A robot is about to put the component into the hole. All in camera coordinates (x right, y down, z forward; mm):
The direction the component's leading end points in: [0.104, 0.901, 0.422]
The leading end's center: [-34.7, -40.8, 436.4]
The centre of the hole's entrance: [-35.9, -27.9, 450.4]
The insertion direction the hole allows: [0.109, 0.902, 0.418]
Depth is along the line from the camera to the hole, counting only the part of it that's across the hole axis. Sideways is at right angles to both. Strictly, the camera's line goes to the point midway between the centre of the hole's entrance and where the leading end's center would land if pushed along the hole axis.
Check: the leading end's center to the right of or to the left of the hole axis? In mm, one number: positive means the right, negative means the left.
2.1

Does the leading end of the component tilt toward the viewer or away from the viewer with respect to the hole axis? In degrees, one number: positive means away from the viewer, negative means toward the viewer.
0.2

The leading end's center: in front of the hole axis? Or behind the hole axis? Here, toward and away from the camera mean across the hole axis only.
In front
